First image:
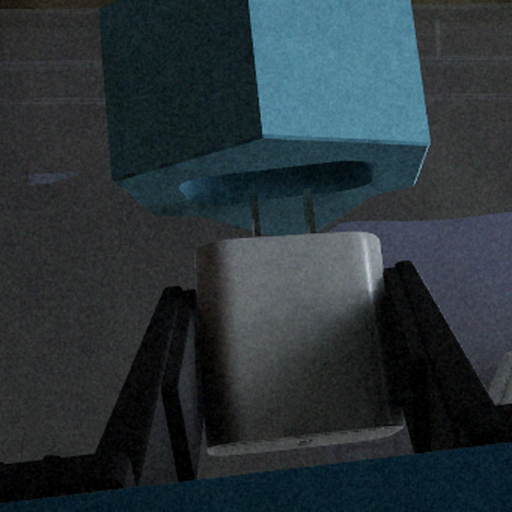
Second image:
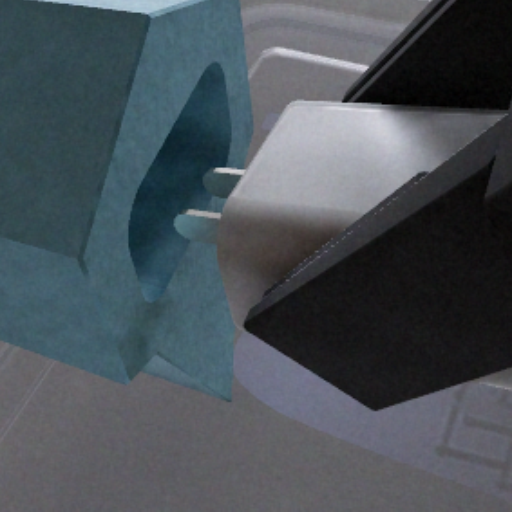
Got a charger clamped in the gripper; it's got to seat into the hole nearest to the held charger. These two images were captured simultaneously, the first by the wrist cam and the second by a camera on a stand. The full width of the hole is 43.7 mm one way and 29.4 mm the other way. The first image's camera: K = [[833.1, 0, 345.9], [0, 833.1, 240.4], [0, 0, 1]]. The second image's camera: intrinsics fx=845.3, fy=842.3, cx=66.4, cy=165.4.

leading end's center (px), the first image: (279,191)
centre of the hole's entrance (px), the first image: (279,184)
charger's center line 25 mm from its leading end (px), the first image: (289,292)
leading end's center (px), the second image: (190,201)
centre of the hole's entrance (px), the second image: (185,180)
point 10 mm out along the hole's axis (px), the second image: (237,192)
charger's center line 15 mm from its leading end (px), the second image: (266,211)
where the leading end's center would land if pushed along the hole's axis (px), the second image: (189,201)
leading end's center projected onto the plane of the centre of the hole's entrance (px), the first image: (279,189)

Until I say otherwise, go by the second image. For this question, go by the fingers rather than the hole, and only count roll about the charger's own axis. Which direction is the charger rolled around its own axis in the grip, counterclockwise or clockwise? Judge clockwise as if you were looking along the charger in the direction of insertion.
clockwise

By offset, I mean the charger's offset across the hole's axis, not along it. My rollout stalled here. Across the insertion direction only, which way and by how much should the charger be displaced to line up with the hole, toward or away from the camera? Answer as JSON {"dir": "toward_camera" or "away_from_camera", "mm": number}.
{"dir": "toward_camera", "mm": 4}

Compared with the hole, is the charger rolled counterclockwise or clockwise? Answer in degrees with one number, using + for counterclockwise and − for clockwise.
-9.7

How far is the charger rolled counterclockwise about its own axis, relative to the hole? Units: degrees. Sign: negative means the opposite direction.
-9.7

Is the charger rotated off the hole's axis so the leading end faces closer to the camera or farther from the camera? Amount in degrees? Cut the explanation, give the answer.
7.3° farther

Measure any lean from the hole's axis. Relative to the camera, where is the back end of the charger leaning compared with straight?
Toward the camera

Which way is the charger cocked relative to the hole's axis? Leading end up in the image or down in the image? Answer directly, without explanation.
down

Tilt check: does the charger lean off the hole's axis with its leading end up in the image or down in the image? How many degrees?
5.4° down

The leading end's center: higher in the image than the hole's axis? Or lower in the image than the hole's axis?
lower

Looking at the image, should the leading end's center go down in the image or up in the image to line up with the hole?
up

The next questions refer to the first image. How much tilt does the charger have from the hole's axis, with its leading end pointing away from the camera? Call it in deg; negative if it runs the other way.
9.1

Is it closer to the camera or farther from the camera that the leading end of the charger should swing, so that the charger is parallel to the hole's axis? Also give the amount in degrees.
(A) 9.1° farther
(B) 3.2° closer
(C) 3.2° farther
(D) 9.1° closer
D

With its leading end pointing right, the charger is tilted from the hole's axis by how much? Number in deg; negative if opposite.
0.5
